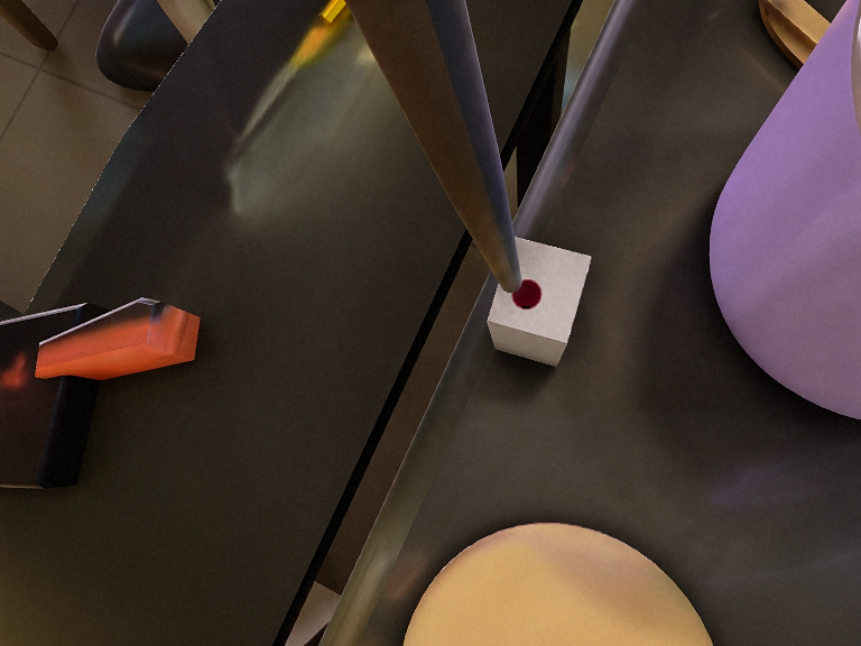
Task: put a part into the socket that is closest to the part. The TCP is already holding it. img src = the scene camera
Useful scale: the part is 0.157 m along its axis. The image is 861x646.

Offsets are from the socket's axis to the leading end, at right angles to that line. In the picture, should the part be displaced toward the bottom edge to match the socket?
No
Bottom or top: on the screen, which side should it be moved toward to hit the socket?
top
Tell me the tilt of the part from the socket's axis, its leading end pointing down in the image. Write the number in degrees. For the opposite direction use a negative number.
0
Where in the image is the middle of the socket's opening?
(526, 294)
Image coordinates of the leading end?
(511, 283)
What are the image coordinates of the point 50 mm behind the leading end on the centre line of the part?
(469, 168)
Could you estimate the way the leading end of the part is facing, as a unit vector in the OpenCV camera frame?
[0.21, 0.17, 0.96]
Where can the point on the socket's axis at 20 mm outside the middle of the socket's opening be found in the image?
(527, 270)
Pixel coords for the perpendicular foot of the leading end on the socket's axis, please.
(527, 265)
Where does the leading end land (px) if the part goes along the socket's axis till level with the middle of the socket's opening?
(513, 309)
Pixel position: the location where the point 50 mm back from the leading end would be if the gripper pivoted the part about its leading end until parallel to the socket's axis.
(503, 165)
